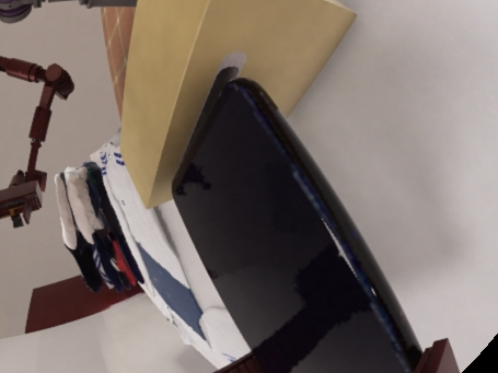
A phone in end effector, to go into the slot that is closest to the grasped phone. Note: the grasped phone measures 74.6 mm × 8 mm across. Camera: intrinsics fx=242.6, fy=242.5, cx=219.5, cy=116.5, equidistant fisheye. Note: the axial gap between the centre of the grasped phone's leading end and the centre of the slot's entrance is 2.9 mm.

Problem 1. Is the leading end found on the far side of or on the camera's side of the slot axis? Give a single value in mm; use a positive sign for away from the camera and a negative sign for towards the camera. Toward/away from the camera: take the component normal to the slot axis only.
-6.1
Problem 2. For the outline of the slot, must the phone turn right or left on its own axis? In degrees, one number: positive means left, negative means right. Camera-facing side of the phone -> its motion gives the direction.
2
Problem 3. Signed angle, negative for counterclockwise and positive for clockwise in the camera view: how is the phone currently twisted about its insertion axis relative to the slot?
2°
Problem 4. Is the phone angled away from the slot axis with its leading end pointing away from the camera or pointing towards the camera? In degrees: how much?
1° away
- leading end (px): (197, 141)
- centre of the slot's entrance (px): (197, 141)
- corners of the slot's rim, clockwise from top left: (220, 67), (241, 65), (185, 181), (171, 187)
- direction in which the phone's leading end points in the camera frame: [-0.44, -0.76, 0.49]
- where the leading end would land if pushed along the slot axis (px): (193, 136)
